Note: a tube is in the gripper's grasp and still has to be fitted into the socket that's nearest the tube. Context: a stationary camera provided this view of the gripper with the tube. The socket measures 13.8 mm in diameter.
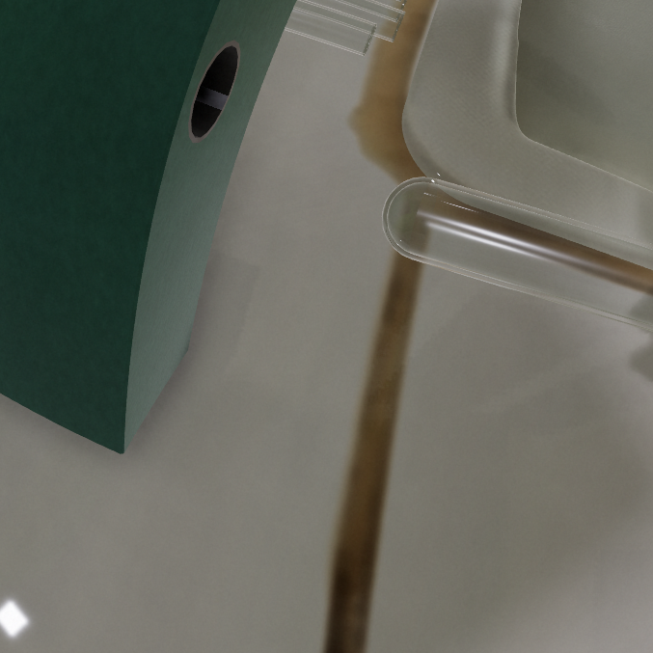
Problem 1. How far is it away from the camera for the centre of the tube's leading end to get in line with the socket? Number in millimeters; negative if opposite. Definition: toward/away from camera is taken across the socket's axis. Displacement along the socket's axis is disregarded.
2.0

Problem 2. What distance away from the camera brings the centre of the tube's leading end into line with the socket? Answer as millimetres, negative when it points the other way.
2.0

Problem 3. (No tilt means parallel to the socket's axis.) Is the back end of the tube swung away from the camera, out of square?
No

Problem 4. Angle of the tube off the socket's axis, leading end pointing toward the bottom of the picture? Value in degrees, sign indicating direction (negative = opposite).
6.0

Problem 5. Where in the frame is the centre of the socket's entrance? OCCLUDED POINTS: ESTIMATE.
(215, 91)

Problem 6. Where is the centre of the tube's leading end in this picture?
(384, 207)

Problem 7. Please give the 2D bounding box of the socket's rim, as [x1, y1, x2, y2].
[191, 45, 237, 137]

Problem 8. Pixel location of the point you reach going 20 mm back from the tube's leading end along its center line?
(526, 249)

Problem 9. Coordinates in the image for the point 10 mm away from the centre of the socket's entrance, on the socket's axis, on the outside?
(276, 115)

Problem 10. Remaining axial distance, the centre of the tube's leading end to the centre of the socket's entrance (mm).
29.1 mm

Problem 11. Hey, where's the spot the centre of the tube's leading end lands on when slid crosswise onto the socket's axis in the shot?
(401, 166)

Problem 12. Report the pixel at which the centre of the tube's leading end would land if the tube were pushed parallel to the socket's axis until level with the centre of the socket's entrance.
(194, 131)
